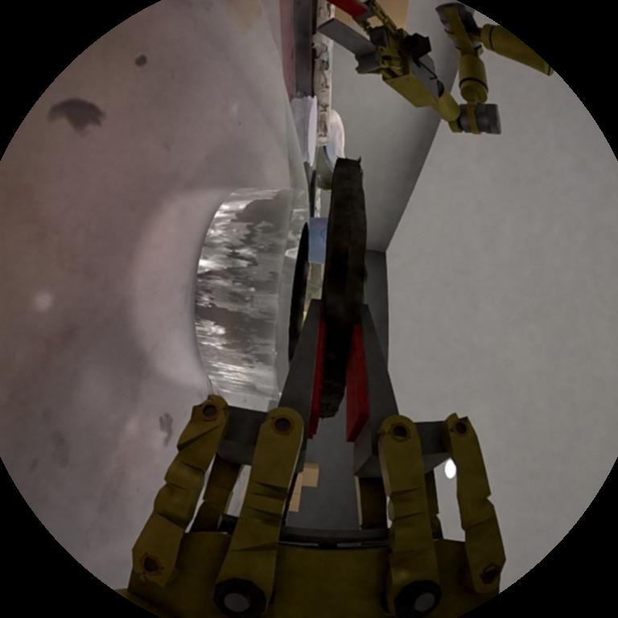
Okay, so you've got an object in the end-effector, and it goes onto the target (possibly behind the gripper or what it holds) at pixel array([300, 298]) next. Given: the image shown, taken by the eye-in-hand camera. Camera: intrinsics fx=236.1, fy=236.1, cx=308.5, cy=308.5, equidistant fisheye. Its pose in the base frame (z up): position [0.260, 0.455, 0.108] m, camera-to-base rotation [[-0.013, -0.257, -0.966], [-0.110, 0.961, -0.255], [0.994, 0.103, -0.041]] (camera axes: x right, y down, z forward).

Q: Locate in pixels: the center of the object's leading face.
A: [321, 291]

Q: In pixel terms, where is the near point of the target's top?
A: [292, 299]

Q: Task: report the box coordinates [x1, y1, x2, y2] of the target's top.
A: [288, 221, 309, 374]

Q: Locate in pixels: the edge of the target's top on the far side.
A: [305, 297]

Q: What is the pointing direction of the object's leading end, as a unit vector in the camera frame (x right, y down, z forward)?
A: [-0.99, -0.10, 0.04]

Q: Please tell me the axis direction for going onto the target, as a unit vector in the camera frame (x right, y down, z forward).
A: [-0.99, -0.10, 0.04]

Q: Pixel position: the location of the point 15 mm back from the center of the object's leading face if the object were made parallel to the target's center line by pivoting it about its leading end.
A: [339, 293]

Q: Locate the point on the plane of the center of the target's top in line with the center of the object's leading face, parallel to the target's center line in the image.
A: [300, 289]

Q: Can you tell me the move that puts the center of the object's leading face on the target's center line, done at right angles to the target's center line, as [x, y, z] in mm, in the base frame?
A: [-18.1, 2.0, 0.0]

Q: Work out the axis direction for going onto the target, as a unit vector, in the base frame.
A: [0.00, 0.00, -1.00]

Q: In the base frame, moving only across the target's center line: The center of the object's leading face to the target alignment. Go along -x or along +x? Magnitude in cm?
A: Hard to tell from this view: probably between 2.2 cm -x and 0.9 cm -x. I'd look again from closer, or from another side.

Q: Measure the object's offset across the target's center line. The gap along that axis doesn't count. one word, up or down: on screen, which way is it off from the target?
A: up

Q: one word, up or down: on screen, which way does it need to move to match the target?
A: down
